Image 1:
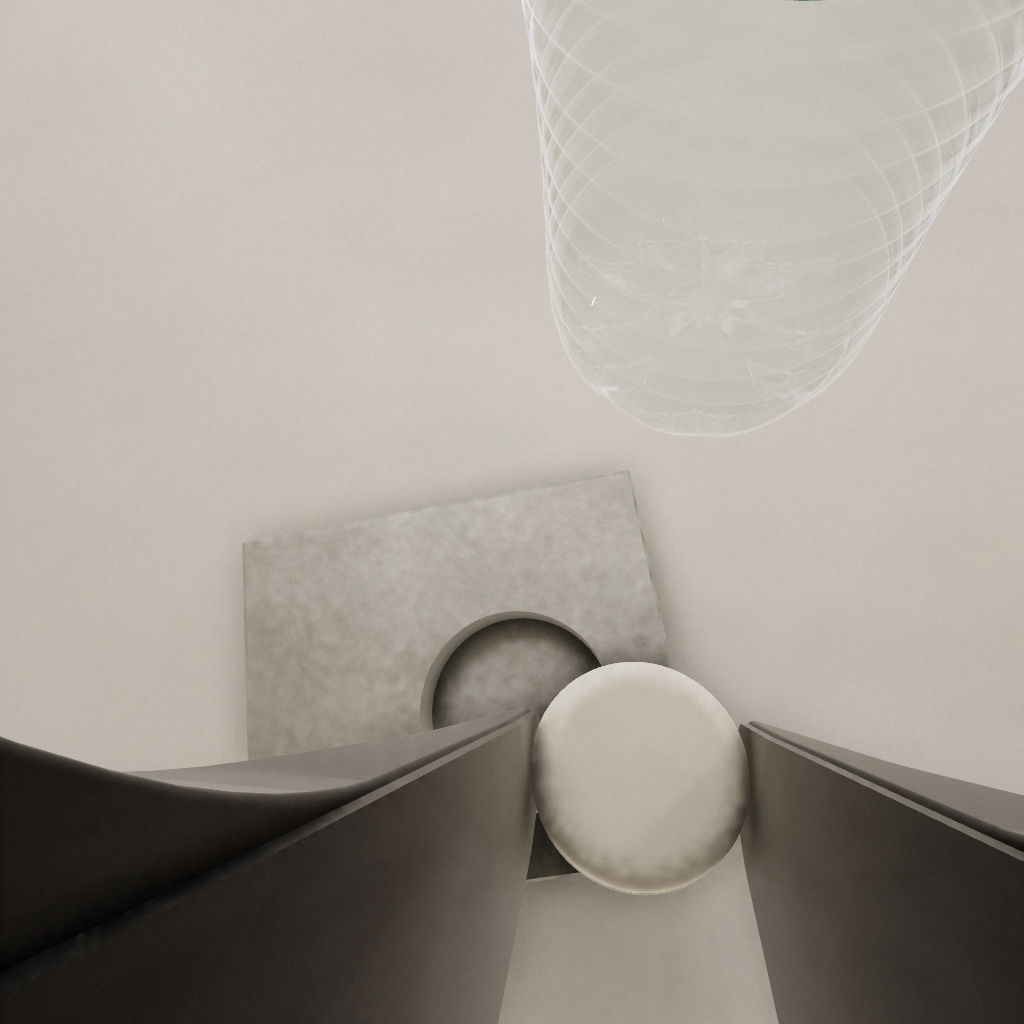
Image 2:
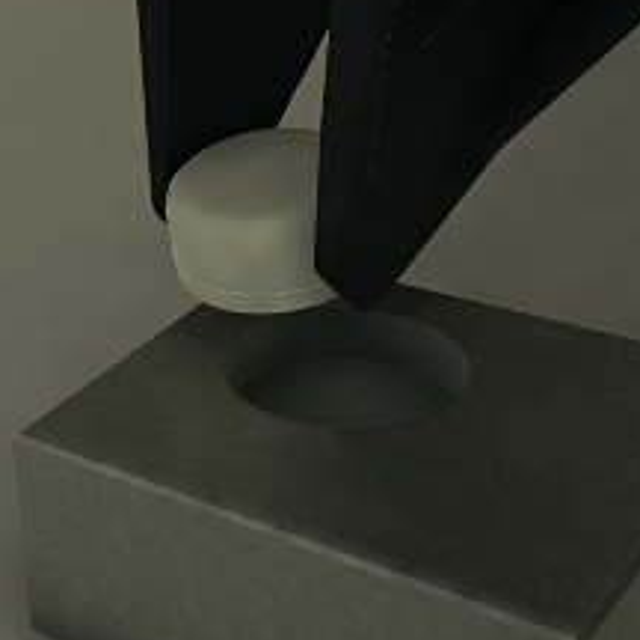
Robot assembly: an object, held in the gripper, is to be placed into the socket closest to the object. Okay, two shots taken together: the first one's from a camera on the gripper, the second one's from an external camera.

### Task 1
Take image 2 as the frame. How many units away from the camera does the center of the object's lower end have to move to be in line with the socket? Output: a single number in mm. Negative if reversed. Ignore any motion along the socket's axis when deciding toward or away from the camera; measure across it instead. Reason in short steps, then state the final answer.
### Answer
Leading end at (279, 251), socket at (342, 364)
Gap along the axis ≈ 6.9 mm
Pushed straight in, it lands at (280, 297)
Its miss has a component of 66.6 px further from the camera
Scale that way ≈ 3.54 px/mm
Offset = 66.6 / 3.54 = 18.8 mm
So: -18.8
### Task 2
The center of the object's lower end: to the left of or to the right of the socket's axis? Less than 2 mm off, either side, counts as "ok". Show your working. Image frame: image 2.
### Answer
Leading end at (279, 251), socket at (342, 364)
Gap along the axis ≈ 6.9 mm
Pushed straight in, it lands at (280, 297)
Its miss has a component of 60.0 px to the left
Scale that way ≈ 7.68 px/mm
Offset = 60.0 / 7.68 = 7.8 mm
So: left
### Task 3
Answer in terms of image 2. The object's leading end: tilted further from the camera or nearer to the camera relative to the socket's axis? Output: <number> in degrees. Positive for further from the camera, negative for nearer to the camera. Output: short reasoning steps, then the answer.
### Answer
If it were straight, the object would be seen about 65° from end-on
It's seen about 57° from end-on
Its tail end leans 65 - 57 = 8° nearer to the camera, so its leading end points further from the camera
So: 8
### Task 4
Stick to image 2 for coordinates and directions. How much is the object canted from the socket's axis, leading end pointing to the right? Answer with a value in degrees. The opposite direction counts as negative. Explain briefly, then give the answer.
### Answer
Leading end at (279, 251)
10 mm back along its center line: (267, 190)
If it were straight, that would be at (276, 184)
The difference has a component of 9.5 px to the left
At about 7.52 px/mm, that's 9.5 / 7.52 = 1.3 mm
Its tail end leans asin(1.3 / 10) = 7° that way, so its leading end points to the right
So: 7
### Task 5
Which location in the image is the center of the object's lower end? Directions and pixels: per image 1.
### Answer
(635, 778)
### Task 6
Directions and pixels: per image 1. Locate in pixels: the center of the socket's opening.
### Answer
(515, 708)
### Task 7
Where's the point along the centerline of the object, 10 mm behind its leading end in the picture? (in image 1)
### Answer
(637, 767)
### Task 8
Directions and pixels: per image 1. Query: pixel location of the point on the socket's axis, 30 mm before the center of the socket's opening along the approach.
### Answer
(481, 702)
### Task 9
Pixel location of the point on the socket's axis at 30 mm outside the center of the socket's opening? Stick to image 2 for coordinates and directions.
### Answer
(337, 144)
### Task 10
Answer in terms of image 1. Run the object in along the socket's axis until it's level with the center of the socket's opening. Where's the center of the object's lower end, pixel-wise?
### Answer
(634, 775)
